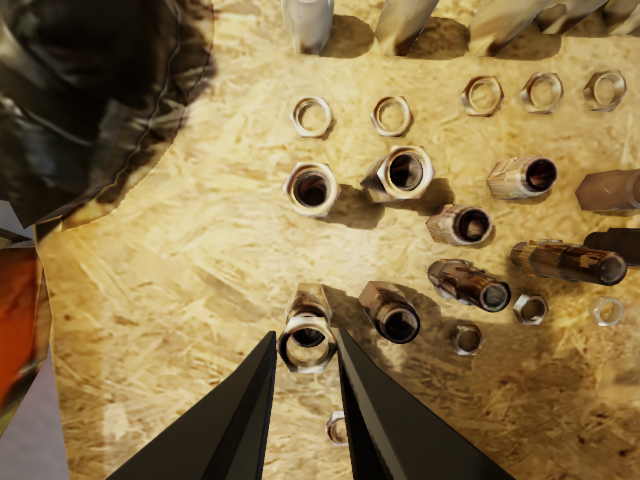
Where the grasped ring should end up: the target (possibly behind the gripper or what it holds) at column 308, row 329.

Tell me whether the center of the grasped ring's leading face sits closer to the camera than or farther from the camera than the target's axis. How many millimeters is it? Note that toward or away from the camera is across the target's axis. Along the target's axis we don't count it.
closer, 1.6 mm
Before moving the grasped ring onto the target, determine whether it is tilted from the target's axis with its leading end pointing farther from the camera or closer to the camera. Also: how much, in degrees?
closer, 3 degrees
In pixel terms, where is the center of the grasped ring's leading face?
[307, 342]
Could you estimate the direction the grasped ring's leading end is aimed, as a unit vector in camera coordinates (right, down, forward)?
[-0.05, -0.14, 0.99]
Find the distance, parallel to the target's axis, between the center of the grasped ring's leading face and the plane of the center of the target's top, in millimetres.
16.4 mm
